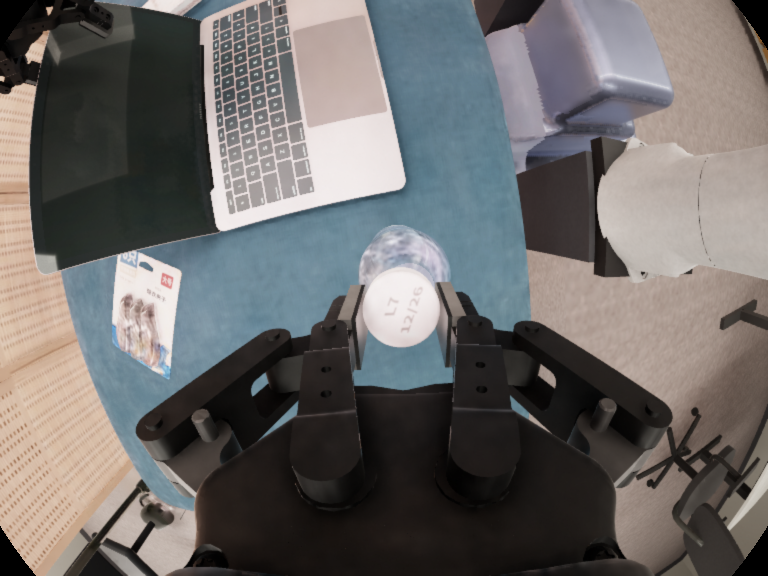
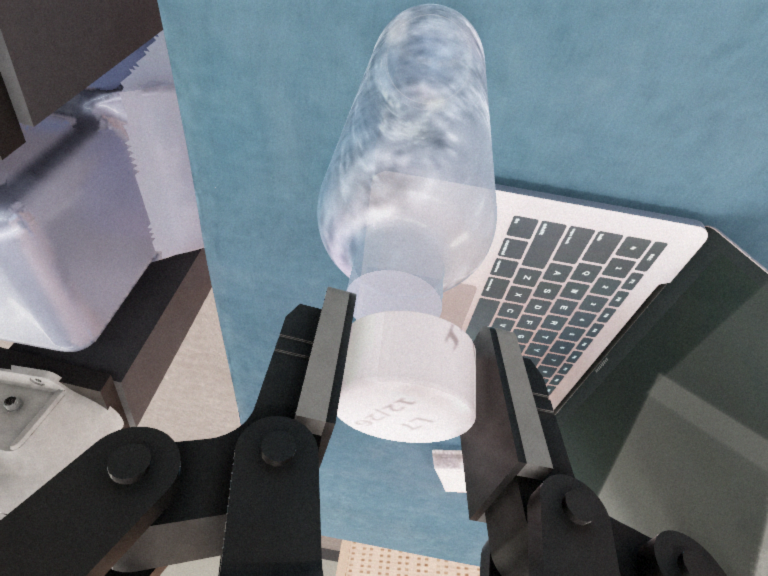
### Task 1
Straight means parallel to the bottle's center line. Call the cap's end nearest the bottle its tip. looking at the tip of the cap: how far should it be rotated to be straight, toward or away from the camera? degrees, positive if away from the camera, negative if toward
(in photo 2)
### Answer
+4°
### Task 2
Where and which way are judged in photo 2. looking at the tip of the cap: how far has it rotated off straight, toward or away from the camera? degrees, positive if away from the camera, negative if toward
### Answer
-4°
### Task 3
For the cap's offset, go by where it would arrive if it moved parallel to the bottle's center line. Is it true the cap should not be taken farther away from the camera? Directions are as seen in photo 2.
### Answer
No
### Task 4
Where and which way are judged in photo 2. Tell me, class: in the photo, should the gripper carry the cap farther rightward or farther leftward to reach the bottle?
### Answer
It should carry it farther leftward.
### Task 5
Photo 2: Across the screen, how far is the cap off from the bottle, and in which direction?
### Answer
5 mm to the right
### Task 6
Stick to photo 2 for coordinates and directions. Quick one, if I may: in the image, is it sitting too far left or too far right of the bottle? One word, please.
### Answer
right
